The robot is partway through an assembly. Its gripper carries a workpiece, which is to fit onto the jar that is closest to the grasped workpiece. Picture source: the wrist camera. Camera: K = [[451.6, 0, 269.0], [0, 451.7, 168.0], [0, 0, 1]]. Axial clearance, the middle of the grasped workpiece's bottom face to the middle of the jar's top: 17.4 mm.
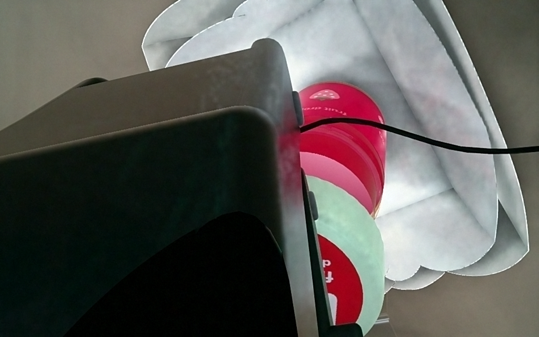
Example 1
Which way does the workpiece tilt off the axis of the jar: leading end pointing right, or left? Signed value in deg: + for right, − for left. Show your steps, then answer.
Leading end at (293, 251)
10 mm back along its center line: (287, 271)
If it were straight, that would be at (286, 271)
The difference has a component of 1.1 px right
At about 3.45 px/mm, that's 1.1 / 3.45 = 0.3 mm
Its rear end leans asin(0.3 / 10) = 2° that way, so its leading end points left
Answer: -2
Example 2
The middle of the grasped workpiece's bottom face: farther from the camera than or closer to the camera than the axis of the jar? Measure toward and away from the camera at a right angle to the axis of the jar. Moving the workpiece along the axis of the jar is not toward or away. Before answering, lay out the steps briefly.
Leading end at (293, 251), jar at (303, 215)
Gap along the axis ≈ 17.4 mm
Pushed straight on, it lands at (303, 221)
Its miss has a component of 6.3 px farther from the camera
Scale that way ≈ 2.45 px/mm
Offset = 6.3 / 2.45 = 2.6 mm
Answer: farther
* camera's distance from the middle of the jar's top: 15.6 cm
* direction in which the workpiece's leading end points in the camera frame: [0.22, -0.43, 0.87]
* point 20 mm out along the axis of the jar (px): (291, 248)
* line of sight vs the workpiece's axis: 38°
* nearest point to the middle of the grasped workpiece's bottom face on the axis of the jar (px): (293, 244)
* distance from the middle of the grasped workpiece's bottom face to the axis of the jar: 2.7 mm
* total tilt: 2°
